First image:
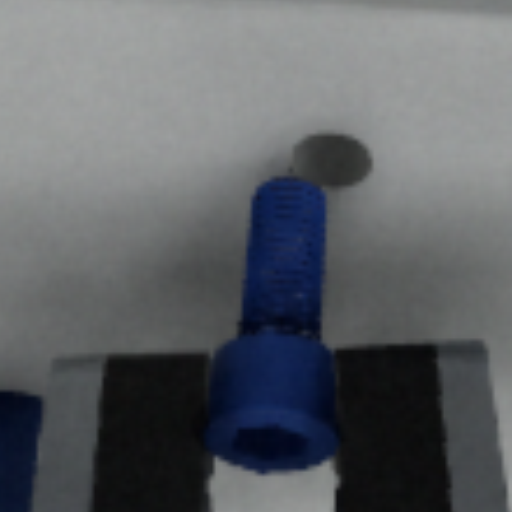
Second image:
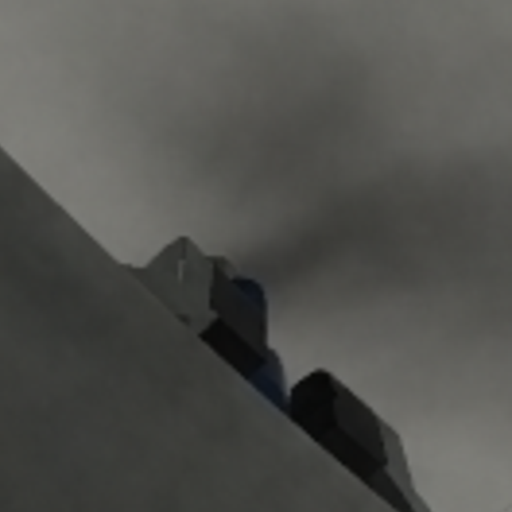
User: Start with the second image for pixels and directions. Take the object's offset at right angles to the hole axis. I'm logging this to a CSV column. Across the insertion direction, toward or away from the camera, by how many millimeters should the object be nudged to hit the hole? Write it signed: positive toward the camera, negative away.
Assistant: 1.0
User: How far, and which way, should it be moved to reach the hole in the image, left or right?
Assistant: 4.8 mm left
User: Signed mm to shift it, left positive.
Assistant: 4.8 mm
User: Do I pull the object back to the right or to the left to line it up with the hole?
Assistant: left
